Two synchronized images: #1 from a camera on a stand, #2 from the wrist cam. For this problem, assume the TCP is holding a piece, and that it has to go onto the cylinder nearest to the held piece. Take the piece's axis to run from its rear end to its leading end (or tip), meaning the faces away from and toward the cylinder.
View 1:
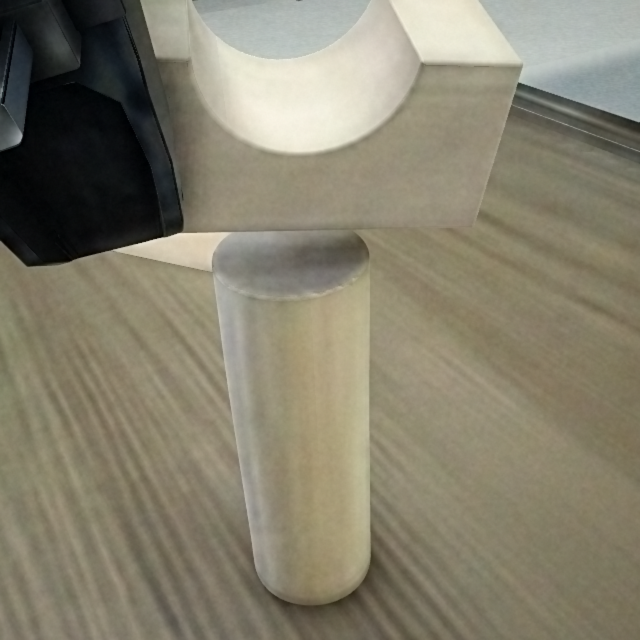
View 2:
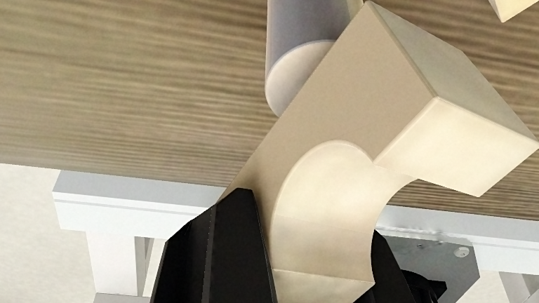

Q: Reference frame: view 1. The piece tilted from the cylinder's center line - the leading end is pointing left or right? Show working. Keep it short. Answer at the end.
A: Leading end at (282, 178)
20 mm back along its center line: (290, 71)
If it were straight, that would be at (272, 61)
The difference has a component of 17.0 px right
At about 6.4 px/mm, that's 17.0 / 6.4 = 2.7 mm
Its rear end leans asin(2.7 / 20) = 8° that way, so its leading end points left
So: Left
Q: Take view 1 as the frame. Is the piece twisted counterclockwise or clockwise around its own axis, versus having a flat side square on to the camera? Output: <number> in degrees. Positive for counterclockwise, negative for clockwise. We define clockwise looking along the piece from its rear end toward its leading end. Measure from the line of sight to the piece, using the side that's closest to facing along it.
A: 10
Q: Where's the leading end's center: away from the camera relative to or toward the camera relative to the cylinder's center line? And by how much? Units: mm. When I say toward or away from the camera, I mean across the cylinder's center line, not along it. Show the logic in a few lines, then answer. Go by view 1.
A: View 1: leading end at (282, 178), cylinder at (289, 251)
View 2: leading end at (329, 133), cylinder at (323, 91)
Let g be the gap along the axis, d the offset away from view 1's camera, and s the offset to the right in view 1
s ≈ -0.3 mm
In view 1 it looks 12.6 mm out along the axis: 0.87 g + 0.5 d = 12.6
In view 2 it looks 9.8 mm out along the axis: 0.62 g - 0.57 d - 0.54 s = 9.8
Solving: g = 14.9 mm, d = -0.7 mm
So: Toward, 0.7 mm
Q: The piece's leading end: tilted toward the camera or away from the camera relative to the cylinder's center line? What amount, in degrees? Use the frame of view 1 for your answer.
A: Away, 11°
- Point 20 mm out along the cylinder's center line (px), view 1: (281, 149)
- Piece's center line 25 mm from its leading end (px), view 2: (367, 218)
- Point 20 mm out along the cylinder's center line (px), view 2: (329, 147)
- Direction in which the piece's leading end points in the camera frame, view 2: [-0.22, -0.70, 0.68]
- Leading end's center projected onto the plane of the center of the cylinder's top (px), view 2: (324, 93)
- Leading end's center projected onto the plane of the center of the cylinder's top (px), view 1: (288, 252)
